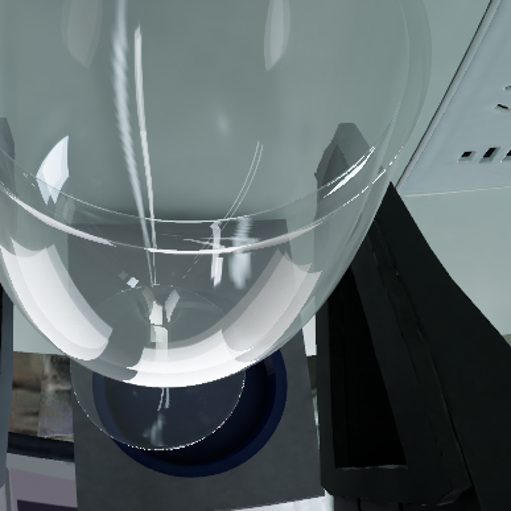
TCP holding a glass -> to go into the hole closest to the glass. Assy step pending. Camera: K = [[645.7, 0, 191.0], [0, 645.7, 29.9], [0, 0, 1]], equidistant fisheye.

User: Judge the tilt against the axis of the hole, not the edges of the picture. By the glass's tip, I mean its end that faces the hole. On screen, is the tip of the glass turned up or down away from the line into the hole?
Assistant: down
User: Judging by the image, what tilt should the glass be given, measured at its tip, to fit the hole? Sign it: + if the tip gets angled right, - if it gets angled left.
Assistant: -5.8°
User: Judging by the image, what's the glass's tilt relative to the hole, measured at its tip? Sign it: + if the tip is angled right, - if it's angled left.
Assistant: 5.8°
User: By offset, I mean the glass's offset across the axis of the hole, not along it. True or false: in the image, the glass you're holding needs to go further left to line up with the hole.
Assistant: False
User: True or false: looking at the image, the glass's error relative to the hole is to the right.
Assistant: False
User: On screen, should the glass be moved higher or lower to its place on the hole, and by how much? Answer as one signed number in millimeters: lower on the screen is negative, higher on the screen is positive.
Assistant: -5.8 mm
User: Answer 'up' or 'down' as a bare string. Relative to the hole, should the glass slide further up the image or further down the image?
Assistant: down
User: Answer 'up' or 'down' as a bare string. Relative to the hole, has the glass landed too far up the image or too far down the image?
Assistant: up
